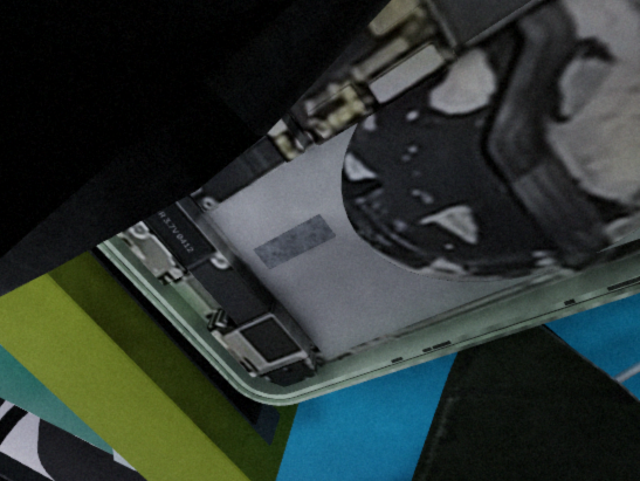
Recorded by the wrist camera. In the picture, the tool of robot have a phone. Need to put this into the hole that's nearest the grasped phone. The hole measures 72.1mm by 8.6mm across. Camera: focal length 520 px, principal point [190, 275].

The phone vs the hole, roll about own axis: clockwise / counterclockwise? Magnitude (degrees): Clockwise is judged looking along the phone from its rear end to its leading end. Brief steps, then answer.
Across its leading end, its midline runs from [84, 218] to [246, 389]
Matched to the hole, that would run from [85, 217] to [245, 390]
So it's rolled about 1° counterclockwise
Answer: 1 degree counterclockwise
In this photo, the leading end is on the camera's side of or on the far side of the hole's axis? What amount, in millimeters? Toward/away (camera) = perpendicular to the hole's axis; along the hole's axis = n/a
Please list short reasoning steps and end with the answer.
Leading end at [171, 309], hole at [172, 317]
Gap along the axis ≈ 2.2 mm
Pushed straight in, it lands at [164, 312]
Its miss has a component of 4.9 px towards the camera
Scale that way ≈ 2.97 px/mm
Offset = 4.9 / 2.97 = 1.6 mm
Answer: 1.6 mm to the camera's side
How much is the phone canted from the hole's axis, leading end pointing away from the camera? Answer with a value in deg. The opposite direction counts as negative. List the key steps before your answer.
Leading end at [171, 309]
50 mm back along its center line: [362, 209]
If it were straight, that would be at [360, 229]
The difference has a component of 12.0 px away from the camera
At about 2.27 px/mm, that's 12.0 / 2.27 = 5.3 mm
Its rear end leans asin(5.3 / 50) = 6° that way, so its leading end points towards the camera
Answer: -6
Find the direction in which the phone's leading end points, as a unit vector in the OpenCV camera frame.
[-0.72, 0.40, 0.57]
